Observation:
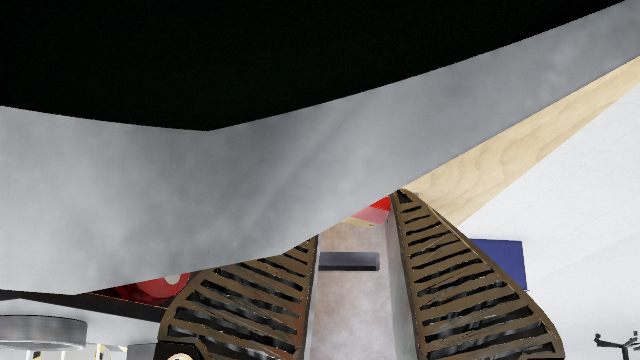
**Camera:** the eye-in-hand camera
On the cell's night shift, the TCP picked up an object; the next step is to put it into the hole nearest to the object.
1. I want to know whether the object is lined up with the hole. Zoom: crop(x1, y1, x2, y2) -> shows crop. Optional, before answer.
crop(280, 170, 400, 290)
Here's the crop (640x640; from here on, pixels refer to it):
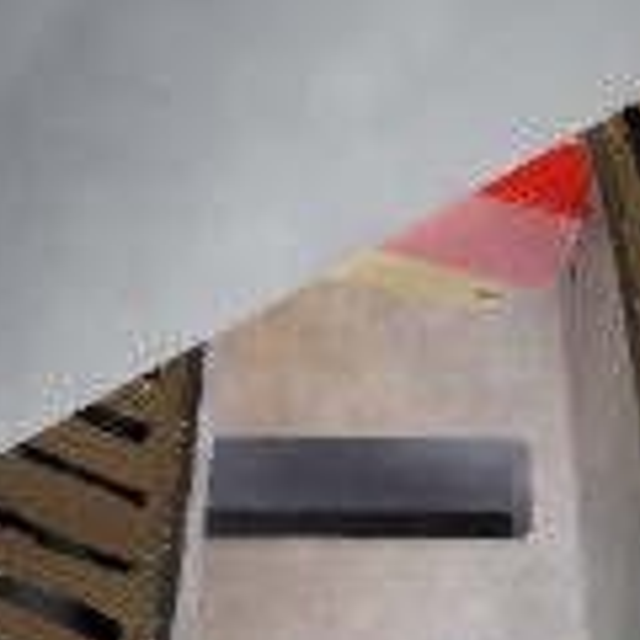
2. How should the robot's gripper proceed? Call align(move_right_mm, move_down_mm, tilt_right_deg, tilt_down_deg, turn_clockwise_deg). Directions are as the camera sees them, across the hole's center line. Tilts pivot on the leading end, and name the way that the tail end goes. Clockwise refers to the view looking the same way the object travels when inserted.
align(-1.0, 8.8, -2, -5, -14)
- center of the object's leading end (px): [372, 262]
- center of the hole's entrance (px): [350, 487]
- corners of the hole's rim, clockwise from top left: [170, 435], [530, 438], [532, 539], [168, 536]
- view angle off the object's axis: 11.1°
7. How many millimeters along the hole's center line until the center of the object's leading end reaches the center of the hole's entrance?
Hard to tell from nearly end-on: about 0 to 13 mm. A side view would help.
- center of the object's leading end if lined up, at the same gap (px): [353, 441]
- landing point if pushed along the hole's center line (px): [368, 315]
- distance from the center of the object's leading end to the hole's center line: 8.8 mm
